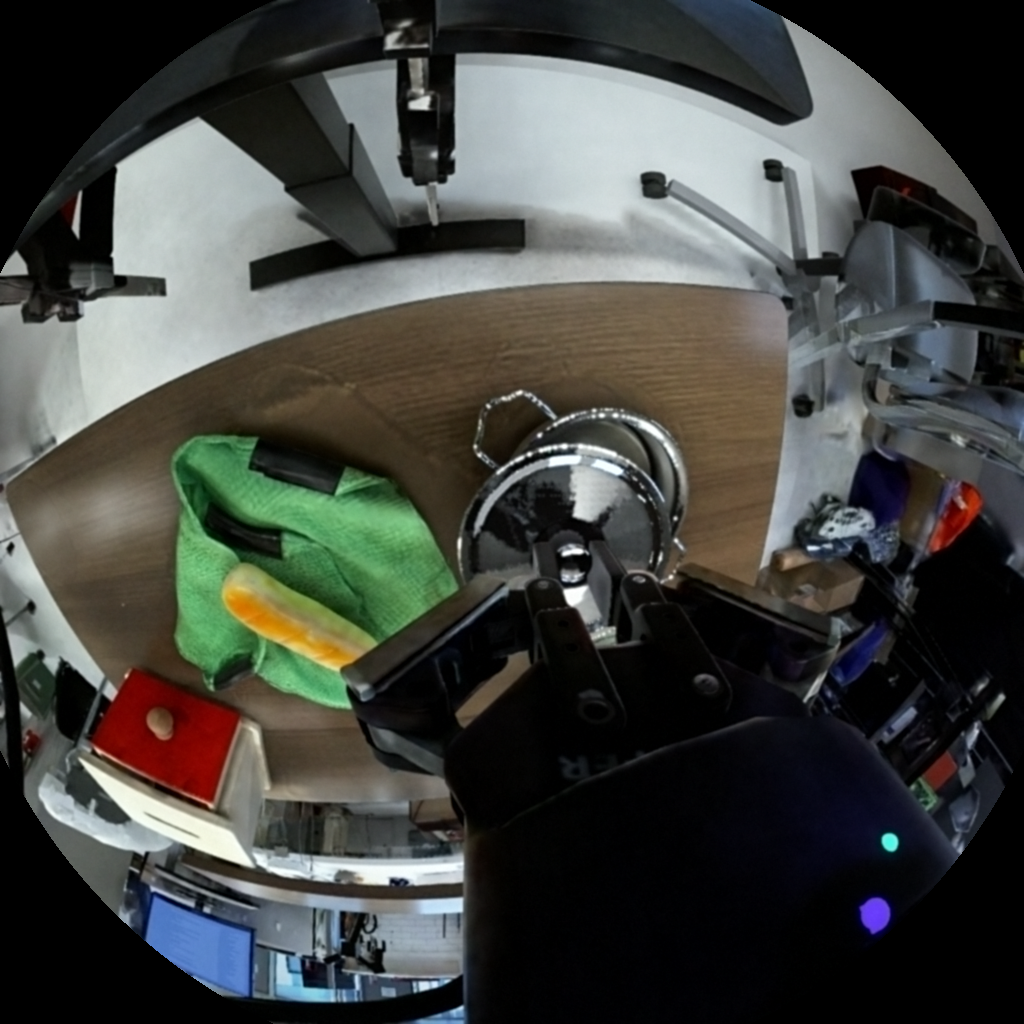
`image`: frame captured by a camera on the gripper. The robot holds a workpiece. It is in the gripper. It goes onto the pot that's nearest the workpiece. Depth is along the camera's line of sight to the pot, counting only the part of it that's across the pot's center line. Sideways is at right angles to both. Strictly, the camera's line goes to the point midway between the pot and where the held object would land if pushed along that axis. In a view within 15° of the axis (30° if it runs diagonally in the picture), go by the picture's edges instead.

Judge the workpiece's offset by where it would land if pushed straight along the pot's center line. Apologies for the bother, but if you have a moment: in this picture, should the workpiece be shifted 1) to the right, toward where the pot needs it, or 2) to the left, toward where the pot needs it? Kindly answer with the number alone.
1
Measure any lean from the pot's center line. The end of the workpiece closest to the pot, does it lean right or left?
It leans right.
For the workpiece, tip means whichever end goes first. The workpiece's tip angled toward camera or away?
away
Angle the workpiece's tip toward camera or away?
toward
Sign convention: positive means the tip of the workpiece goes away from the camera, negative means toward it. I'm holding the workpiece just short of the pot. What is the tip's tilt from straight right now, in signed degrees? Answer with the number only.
11
